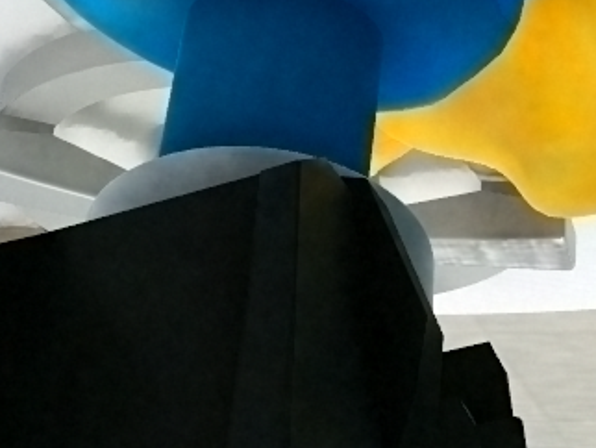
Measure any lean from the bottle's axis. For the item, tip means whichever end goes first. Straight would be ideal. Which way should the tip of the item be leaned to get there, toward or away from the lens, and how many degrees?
Toward the lens, 11.4°

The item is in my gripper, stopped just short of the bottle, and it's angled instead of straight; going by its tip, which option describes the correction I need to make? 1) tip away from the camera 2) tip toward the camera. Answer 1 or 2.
2

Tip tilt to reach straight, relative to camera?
11.4° toward the camera.
